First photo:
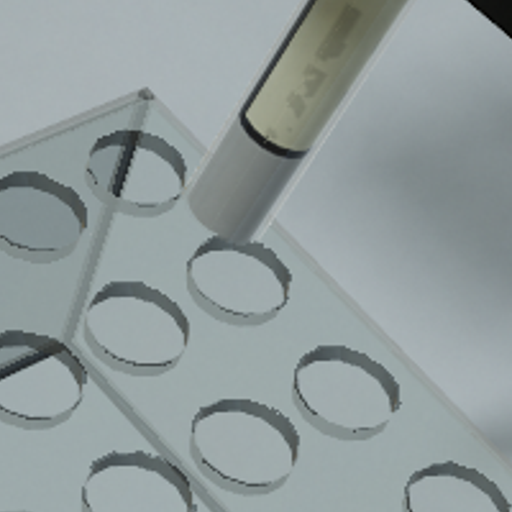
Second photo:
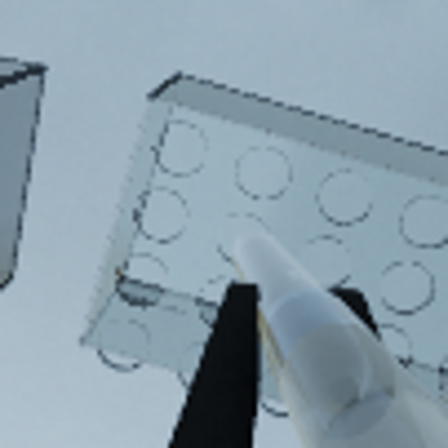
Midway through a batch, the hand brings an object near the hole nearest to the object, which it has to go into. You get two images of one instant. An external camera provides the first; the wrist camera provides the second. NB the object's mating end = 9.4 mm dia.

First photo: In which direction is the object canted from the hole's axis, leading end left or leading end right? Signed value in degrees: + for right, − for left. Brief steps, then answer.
Leading end at [223, 212]
20 mm back along its center line: [313, 70]
If it were straight, that would be at [274, 69]
The difference has a component of 38.1 px right
At about 10.11 px/mm, that's 38.1 / 10.11 = 3.8 mm
Its tail end leans asin(3.8 / 20) = 11° that way, so its leading end points left
=> -11

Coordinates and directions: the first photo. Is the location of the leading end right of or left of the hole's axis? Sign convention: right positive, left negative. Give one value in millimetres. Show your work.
Leading end at [223, 212], hole at [137, 323]
Gap along the axis ≈ 18.9 mm
Pushed straight in, it lands at [180, 331]
Its miss has a component of 42.7 px right
Scale that way ≈ 9.03 px/mm
Offset = 42.7 / 9.03 = 4.7 mm
=> +4.7

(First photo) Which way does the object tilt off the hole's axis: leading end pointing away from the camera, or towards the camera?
towards

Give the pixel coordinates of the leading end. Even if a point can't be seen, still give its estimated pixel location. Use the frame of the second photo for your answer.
[255, 253]

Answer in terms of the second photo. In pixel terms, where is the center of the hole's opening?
[242, 240]

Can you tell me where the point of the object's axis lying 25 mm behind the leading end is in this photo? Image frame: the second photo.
[264, 268]

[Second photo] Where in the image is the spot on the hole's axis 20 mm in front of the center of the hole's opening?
[234, 267]

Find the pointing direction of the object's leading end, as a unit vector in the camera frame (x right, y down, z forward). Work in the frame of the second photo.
[-0.10, 0.05, 0.99]

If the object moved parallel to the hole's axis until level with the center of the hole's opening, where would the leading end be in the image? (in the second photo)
[261, 229]

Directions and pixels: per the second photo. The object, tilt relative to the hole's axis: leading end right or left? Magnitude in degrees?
5° left

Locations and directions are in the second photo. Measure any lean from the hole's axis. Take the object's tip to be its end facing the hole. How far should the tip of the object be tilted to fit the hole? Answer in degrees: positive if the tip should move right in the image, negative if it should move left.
+5°

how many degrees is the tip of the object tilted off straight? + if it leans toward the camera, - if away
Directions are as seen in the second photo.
-12°
